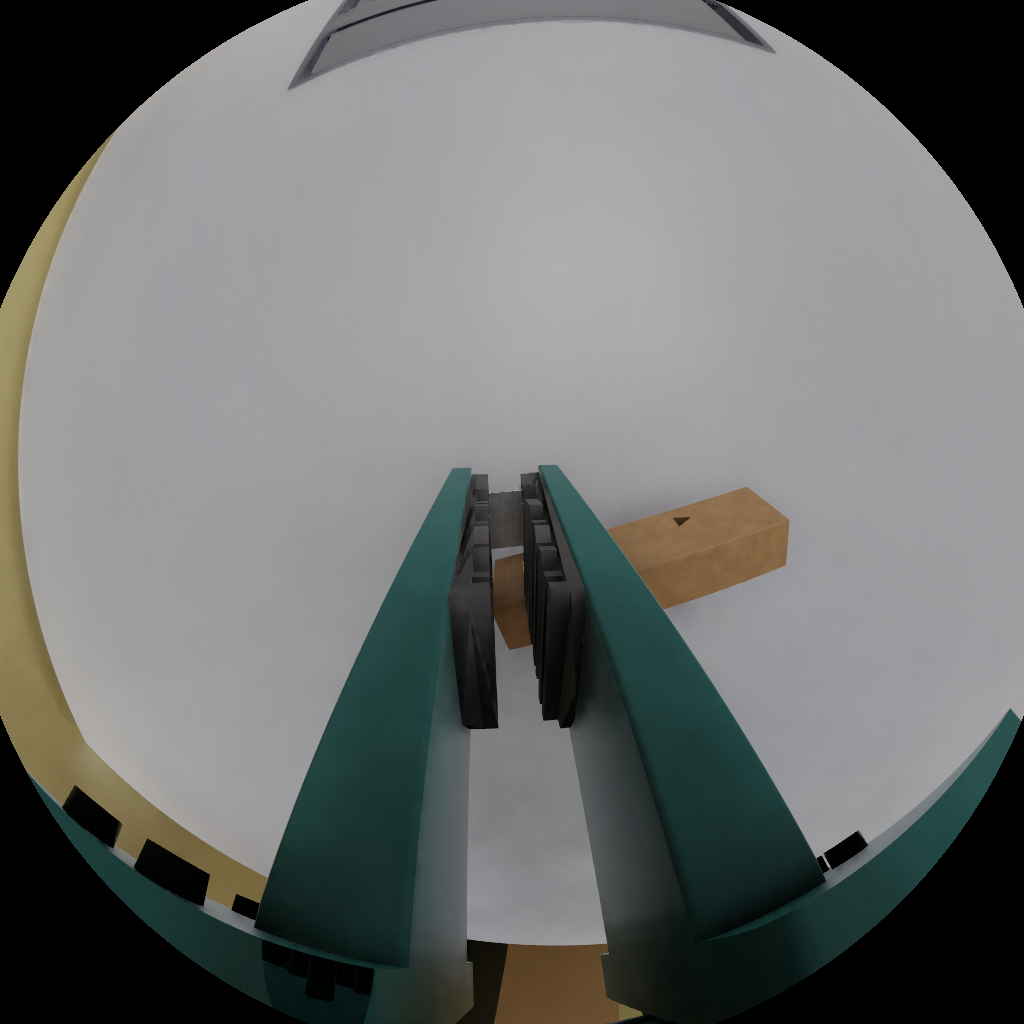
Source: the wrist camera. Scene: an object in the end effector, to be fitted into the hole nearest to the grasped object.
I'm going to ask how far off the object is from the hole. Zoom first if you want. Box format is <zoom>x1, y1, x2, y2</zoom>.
<zoom>430, 440, 610, 620</zoom>
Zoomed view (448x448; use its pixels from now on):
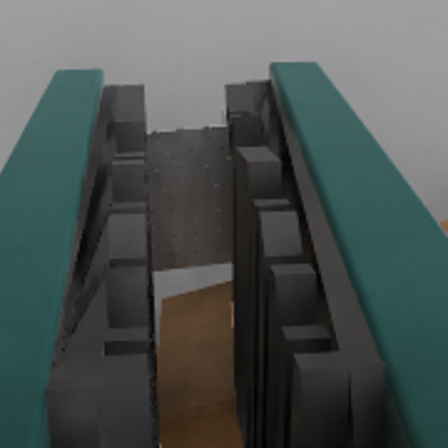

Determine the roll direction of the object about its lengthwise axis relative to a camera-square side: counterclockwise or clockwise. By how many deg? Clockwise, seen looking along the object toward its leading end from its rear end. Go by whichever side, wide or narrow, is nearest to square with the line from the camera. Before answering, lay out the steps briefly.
Across its leading end, its midline runs from (137, 260) to (231, 249)
Square to the camera, that would run from (137, 256) to (232, 253)
So it's rolled about 10° counterclockwise
Final answer: counterclockwise, 10 deg

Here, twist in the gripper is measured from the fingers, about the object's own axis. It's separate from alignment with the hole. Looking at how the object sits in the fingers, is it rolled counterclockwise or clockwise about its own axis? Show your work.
Across its leading end, its midline runs from (137, 260) to (231, 249)
Square in the fingers, that would run from (137, 257) to (232, 253)
So it's rolled about 9° counterclockwise
Final answer: counterclockwise

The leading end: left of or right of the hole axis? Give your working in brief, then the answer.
Leading end at (184, 255), hole at (279, 300)
Gap along the axis ≈ 7.9 mm
Pushed straight in, it lands at (210, 322)
Its miss has a component of 72.9 px left
Scale that way ≈ 10.33 px/mm
Offset = 72.9 / 10.33 = 7.1 mm
Final answer: left

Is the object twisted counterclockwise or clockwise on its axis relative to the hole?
counterclockwise

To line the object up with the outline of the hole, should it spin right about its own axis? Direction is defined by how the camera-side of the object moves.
no

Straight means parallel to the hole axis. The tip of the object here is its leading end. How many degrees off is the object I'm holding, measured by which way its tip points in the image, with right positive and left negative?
-17°

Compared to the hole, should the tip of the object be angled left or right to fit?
Right.
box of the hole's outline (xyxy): [230, 271, 332, 329]
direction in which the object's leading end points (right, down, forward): [0.02, 0.91, 0.42]
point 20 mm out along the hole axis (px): (217, 115)
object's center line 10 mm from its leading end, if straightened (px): (149, 161)
